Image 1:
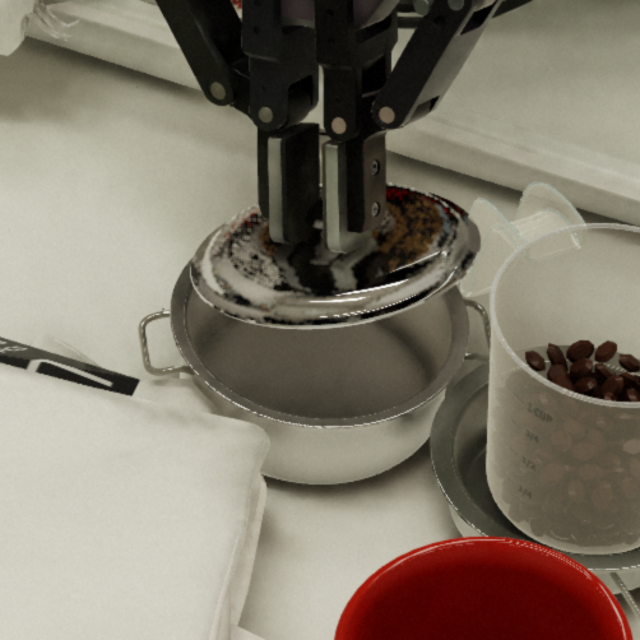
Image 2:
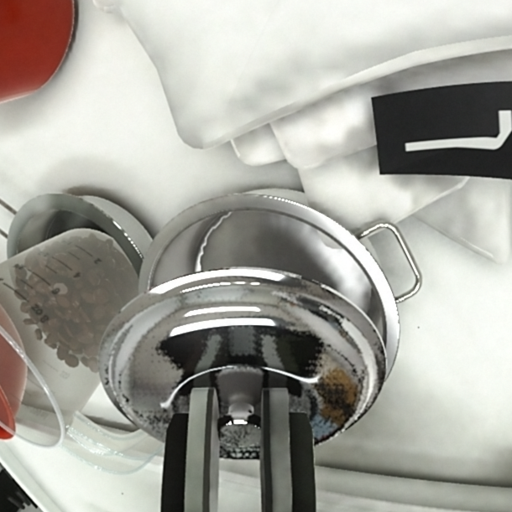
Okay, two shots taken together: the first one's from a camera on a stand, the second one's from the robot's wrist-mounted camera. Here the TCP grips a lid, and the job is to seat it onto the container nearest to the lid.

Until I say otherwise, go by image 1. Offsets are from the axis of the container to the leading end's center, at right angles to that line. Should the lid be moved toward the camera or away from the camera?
toward the camera
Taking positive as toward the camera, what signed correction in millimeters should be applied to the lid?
+8.7 mm
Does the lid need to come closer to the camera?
Yes.
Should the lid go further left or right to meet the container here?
left
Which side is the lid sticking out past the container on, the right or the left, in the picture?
right
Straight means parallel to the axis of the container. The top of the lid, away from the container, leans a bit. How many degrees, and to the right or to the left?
13° to the left
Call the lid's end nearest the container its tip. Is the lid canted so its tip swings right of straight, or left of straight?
Right
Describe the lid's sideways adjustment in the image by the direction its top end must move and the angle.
Right, 13°
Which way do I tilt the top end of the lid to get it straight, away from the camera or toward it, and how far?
Toward the camera, 16 degrees
